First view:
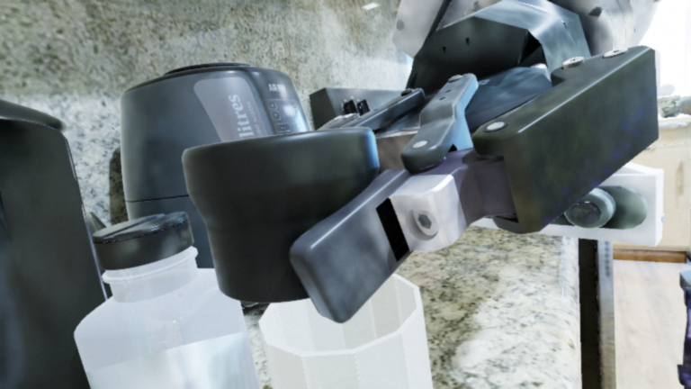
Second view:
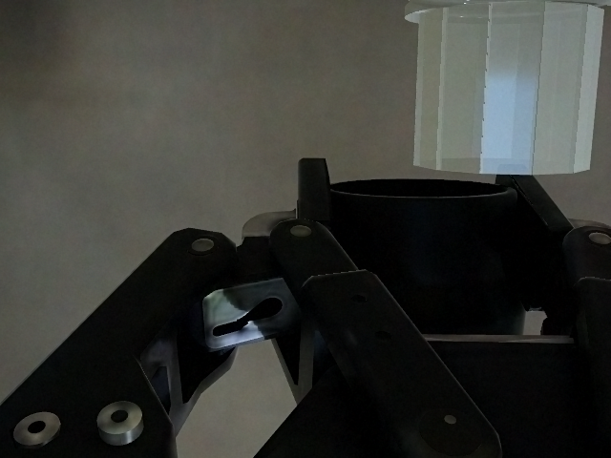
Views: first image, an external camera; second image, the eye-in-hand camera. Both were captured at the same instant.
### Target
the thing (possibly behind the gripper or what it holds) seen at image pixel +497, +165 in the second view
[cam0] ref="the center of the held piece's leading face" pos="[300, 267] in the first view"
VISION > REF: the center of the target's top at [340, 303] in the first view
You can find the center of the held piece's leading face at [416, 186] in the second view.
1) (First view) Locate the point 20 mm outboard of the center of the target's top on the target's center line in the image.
[327, 228]
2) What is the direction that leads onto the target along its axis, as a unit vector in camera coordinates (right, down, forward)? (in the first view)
[0.16, 0.97, 0.17]
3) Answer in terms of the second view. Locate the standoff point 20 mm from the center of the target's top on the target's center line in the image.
[492, 244]
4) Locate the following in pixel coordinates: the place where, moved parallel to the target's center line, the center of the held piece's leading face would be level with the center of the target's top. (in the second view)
[416, 165]
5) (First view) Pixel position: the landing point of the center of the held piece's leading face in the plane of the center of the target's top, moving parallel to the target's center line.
[303, 282]
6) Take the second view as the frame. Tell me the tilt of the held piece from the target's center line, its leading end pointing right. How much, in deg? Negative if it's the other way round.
-1
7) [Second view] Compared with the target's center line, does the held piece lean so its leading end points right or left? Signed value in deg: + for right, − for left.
-1
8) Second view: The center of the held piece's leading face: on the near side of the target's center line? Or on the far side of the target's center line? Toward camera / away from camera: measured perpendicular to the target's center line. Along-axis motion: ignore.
Near side
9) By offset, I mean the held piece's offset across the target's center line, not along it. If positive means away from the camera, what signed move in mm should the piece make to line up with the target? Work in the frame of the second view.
+7.1 mm
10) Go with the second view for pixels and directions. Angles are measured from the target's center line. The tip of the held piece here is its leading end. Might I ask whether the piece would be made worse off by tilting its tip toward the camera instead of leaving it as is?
No
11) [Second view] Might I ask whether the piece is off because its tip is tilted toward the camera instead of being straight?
No
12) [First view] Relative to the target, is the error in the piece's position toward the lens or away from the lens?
Away from the lens
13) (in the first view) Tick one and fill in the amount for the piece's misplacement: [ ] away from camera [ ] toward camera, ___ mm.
Away from camera, 18.3 mm
